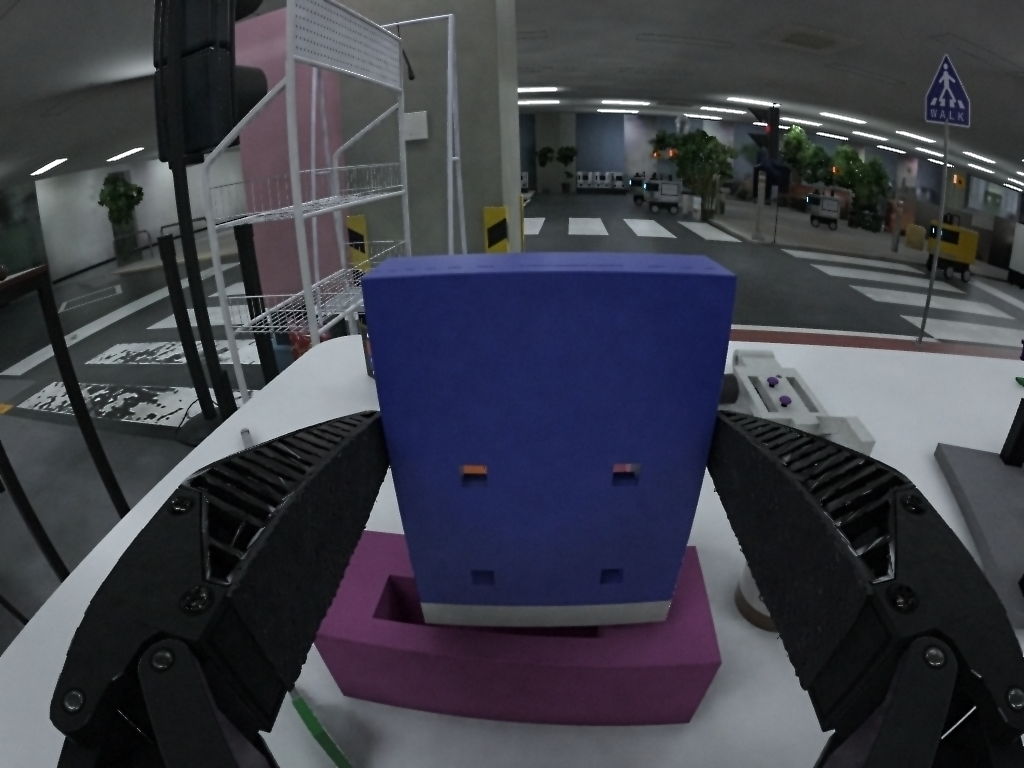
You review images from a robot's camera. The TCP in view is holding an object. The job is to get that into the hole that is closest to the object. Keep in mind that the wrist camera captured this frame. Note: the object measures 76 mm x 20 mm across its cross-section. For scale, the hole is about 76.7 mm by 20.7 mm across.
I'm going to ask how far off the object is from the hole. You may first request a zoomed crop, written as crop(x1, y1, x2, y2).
crop(210, 198, 780, 768)
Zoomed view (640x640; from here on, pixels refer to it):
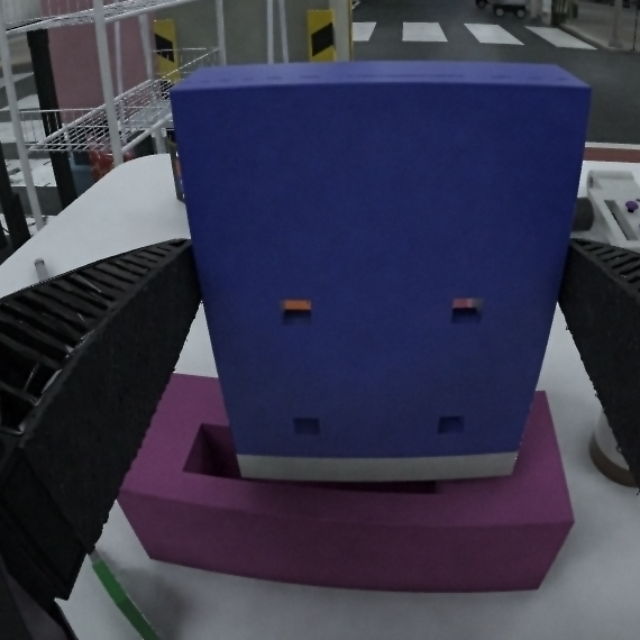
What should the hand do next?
Roll the object 4.4 degrees clockwise, as seen from its tail end. Shift the object 18.7 mm left and 2.1 mm away from the camera. Then push it straight in.
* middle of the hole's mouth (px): [313, 460]
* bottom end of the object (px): [376, 454]
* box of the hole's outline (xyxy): [181, 423, 443, 494]
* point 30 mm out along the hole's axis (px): [306, 390]
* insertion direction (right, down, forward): [0.03, 0.90, 0.43]
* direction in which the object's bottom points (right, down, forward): [0.03, 0.90, 0.44]
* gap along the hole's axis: 4.2 mm
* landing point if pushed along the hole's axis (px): [376, 463]
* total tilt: 0.5 degrees
